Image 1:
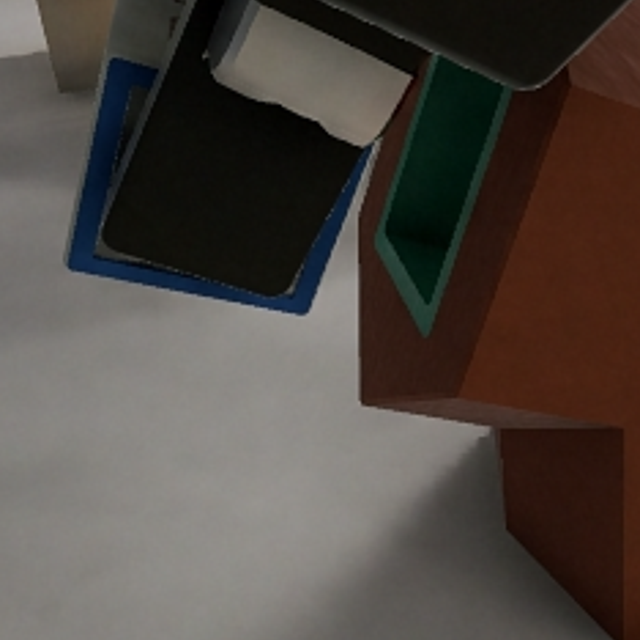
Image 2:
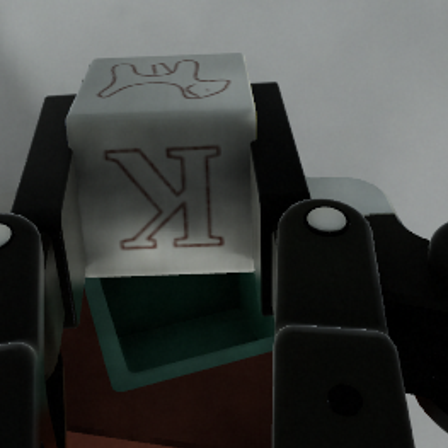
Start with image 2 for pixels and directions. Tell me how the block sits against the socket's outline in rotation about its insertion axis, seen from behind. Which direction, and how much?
Clockwise, 18 degrees
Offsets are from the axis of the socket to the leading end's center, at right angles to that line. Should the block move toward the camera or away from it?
toward
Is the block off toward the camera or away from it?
away
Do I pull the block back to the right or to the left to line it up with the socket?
right
